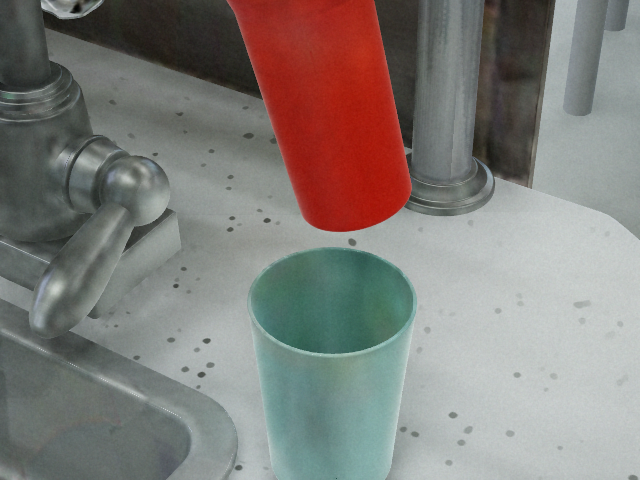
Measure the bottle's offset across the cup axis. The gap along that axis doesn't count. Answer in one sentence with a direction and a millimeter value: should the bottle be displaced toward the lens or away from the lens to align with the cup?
It should be displaced 7 mm toward the lens.

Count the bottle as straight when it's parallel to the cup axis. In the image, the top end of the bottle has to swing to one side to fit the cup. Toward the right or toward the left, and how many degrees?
Toward the right, 13.6°

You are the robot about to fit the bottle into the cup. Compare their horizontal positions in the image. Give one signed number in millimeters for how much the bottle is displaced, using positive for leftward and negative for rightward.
-7 mm

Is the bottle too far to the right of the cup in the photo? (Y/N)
Y

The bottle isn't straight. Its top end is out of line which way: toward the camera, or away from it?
away

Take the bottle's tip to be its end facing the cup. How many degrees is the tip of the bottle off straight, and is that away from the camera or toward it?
3.4°, toward the camera
